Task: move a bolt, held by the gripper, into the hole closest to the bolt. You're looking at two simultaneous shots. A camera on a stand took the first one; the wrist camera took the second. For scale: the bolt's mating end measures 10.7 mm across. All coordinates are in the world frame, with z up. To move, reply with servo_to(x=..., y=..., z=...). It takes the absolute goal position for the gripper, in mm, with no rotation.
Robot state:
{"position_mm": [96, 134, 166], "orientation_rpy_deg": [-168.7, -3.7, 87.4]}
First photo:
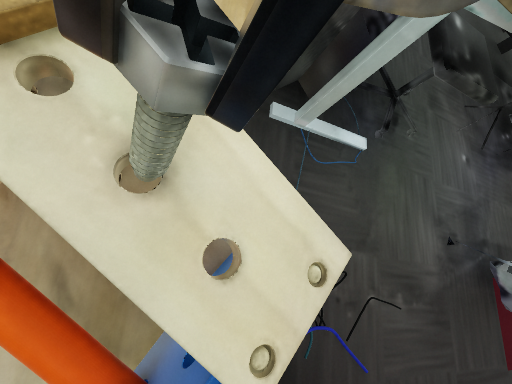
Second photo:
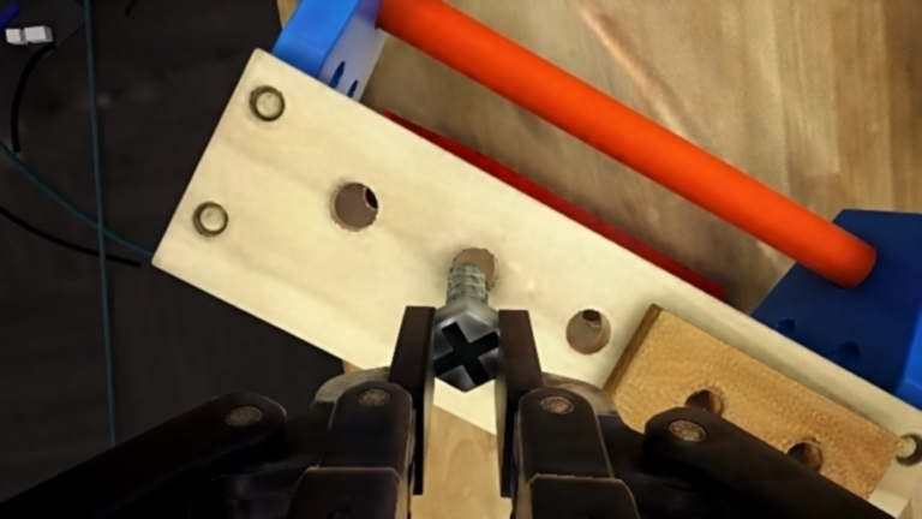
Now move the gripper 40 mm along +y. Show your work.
Now at [96, 134, 166]
Move by [0, 40, 0]
x: 96 + 0 = 96
y: 134 + 40 = 174
z: 166 + 0 = 166
Answer: servo_to(x=96, y=174, z=166)
